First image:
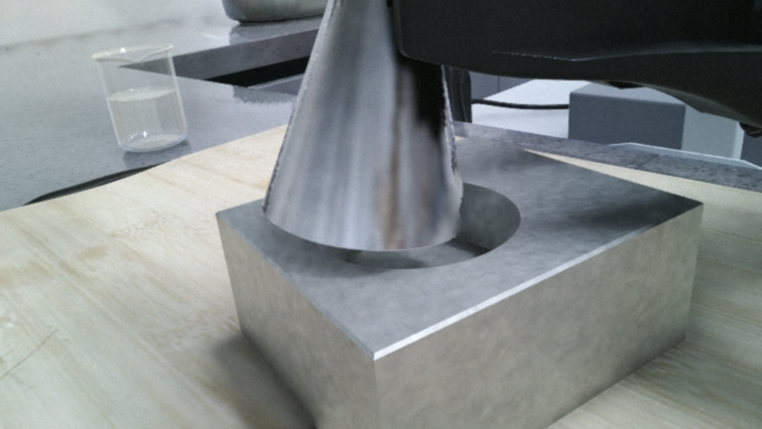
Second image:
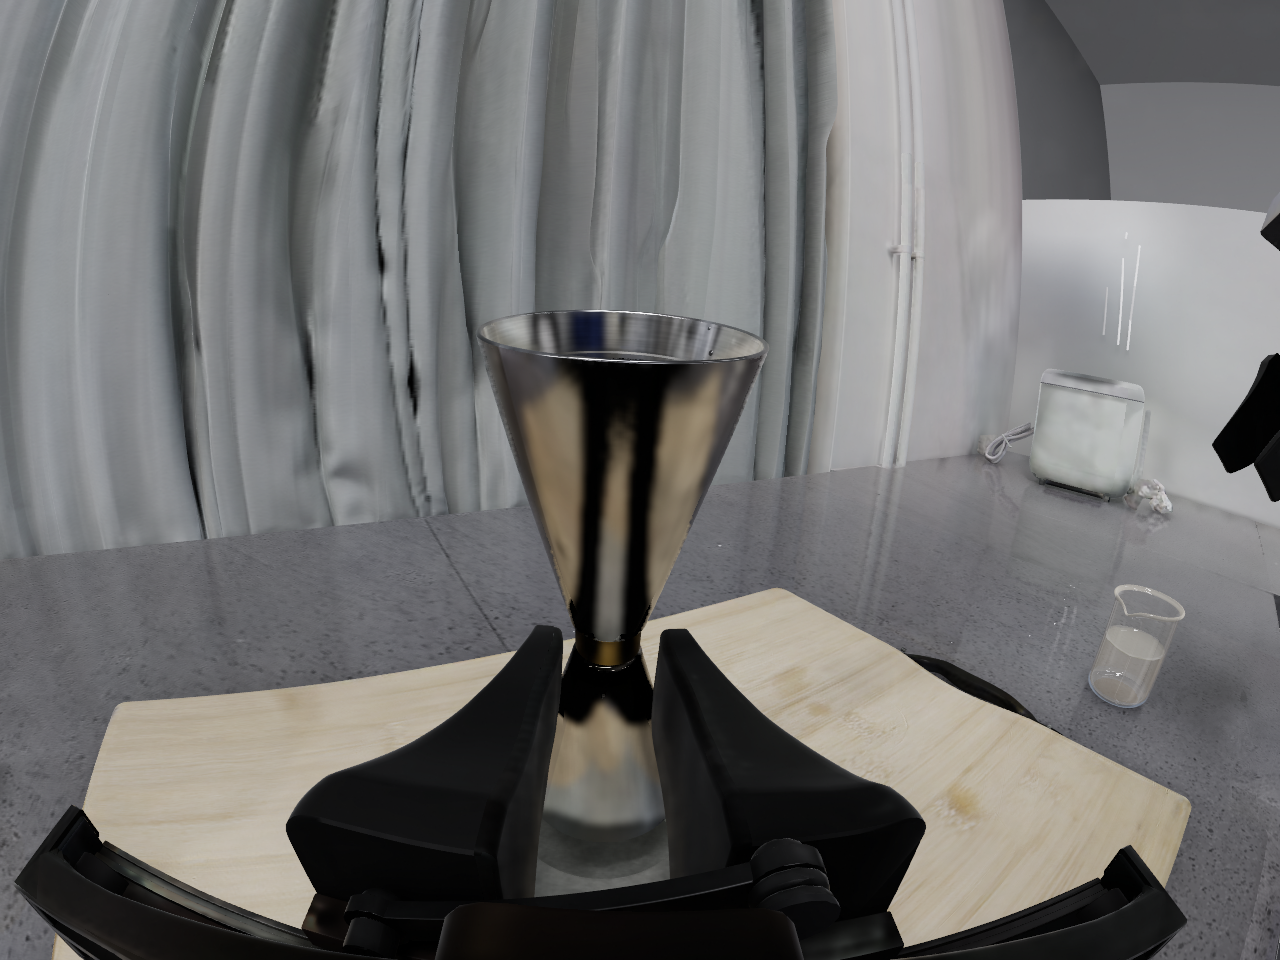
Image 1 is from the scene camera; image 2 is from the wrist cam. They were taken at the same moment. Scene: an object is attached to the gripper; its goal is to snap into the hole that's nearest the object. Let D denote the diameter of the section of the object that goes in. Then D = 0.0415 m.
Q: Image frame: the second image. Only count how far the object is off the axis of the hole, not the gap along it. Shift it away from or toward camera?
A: Toward
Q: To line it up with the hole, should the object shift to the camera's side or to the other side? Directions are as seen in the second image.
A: the camera's side
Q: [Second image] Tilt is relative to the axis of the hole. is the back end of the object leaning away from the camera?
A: no
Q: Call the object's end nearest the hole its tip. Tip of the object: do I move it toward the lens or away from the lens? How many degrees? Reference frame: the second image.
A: Toward the lens, 10.2°
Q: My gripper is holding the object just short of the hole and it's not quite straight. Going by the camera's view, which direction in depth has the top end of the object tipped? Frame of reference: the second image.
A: Toward the camera
